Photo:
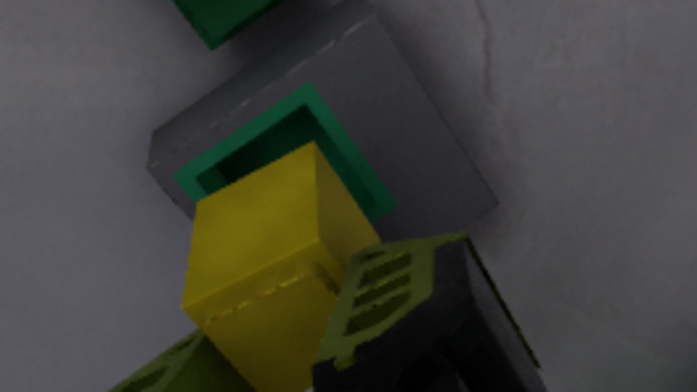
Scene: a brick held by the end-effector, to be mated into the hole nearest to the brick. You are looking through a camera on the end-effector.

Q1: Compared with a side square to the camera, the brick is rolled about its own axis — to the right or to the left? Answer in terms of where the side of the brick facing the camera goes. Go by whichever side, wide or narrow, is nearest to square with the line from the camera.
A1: Left
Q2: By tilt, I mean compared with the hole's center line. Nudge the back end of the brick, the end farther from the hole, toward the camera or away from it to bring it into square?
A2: Toward the camera
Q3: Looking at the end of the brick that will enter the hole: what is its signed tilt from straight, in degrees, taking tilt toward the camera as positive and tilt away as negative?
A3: 8°
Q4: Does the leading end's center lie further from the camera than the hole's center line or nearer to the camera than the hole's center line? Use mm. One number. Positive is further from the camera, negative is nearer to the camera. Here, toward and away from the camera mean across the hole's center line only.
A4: -5
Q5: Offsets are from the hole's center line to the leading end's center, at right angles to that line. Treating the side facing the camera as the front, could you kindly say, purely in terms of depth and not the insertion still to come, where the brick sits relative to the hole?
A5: In front of it
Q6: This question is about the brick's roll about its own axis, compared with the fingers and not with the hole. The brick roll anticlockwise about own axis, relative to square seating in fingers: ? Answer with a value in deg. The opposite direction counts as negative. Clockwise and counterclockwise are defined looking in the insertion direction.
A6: 1
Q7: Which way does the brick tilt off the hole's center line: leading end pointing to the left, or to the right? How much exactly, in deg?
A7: Right, 5°
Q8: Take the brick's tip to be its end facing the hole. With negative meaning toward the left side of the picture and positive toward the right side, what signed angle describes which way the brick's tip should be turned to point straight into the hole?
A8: -5°
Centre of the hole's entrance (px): (288, 191)
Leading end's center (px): (290, 220)
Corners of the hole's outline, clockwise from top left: (194, 178), (305, 102), (378, 203), (272, 272)
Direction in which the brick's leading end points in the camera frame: [-0.08, -0.56, 0.82]
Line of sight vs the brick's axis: 34°
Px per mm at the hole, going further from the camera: 3.4
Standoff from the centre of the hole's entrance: 28 mm
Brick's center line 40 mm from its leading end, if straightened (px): (305, 307)
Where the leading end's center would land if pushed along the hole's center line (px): (282, 174)
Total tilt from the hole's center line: 9°
